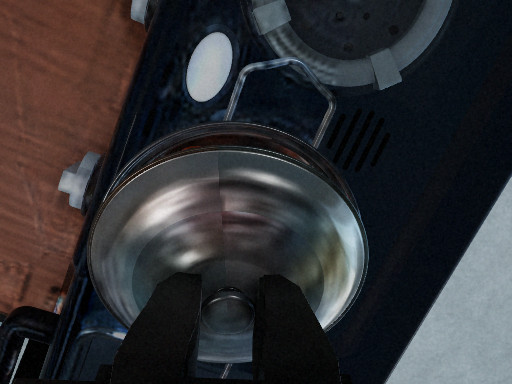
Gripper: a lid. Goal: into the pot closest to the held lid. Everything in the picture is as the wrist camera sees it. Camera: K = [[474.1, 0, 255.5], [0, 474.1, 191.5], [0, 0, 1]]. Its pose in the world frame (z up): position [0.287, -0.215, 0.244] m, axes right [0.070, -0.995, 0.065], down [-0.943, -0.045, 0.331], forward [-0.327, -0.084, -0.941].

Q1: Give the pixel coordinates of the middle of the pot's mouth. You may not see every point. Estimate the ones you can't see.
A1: [230, 253]
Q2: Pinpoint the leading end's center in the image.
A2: [229, 266]
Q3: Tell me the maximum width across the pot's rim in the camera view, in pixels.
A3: 260 px
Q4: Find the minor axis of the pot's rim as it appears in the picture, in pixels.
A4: 234 px
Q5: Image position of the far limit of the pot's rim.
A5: [233, 361]
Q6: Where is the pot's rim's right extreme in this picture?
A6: [358, 249]
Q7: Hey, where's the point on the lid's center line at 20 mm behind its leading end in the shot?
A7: [228, 309]
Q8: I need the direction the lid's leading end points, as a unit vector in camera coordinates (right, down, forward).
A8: [-0.03, -0.53, 0.85]
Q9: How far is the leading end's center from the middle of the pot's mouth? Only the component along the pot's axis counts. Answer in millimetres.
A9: 14 mm
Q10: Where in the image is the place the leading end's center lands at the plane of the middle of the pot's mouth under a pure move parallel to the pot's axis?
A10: [228, 248]
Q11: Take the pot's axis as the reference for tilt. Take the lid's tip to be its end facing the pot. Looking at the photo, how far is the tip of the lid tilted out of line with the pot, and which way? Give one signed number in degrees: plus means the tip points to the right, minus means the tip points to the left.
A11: 2°
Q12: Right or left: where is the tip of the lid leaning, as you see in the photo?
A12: right
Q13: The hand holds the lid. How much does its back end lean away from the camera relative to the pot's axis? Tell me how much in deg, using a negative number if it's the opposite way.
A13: +12
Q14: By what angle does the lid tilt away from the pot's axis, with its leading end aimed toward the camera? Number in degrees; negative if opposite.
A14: +12
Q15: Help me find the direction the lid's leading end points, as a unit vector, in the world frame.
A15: [0.22, -0.02, -0.98]
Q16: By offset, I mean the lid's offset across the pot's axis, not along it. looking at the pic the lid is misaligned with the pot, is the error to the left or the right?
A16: to the left
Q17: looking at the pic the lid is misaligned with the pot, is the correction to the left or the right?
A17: to the right
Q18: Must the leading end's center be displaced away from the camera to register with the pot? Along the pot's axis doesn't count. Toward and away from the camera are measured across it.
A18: Yes
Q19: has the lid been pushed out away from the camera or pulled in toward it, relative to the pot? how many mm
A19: pulled in toward the camera, 2 mm
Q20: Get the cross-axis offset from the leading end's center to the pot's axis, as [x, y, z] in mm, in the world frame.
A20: [-2.1, -0.9, 0.0]
